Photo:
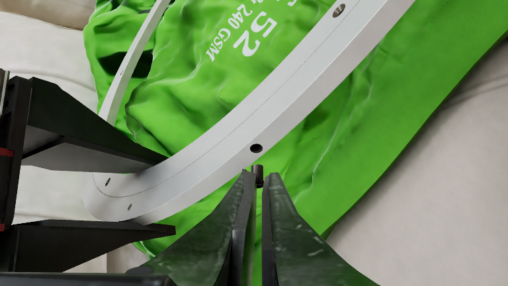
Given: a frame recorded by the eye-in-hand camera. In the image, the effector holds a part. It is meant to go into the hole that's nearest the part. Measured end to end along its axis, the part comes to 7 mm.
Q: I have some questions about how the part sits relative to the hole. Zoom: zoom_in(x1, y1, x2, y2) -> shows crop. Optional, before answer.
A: zoom_in(200, 110, 300, 210)
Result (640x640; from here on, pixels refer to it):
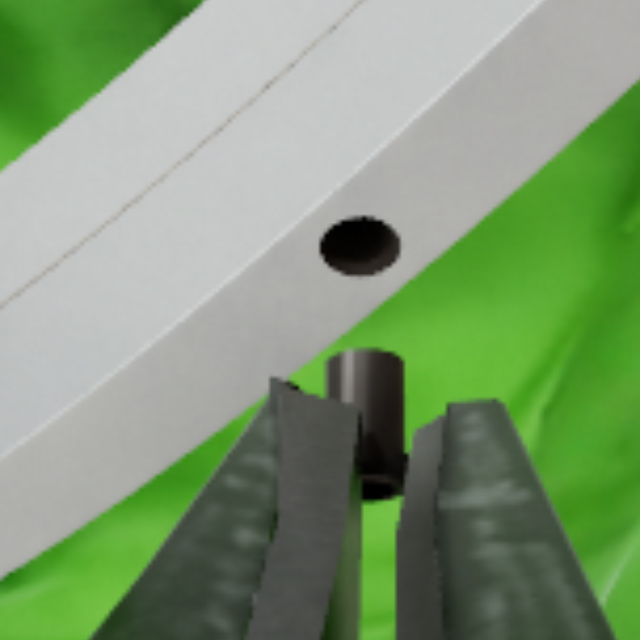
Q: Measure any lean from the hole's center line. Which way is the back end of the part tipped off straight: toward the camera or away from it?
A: The back end is tipped away from the camera.
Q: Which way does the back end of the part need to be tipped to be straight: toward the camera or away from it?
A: The back end needs to be tipped toward the camera.
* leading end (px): [364, 364]
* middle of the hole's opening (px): [360, 247]
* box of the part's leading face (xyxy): [325, 348, 403, 379]
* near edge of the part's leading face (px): [363, 348]
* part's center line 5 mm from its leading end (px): [366, 452]
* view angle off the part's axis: 67 deg
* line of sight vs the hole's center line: 42 deg
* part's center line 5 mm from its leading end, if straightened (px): [367, 432]
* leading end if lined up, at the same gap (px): [364, 356]
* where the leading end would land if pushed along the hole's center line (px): [360, 255]
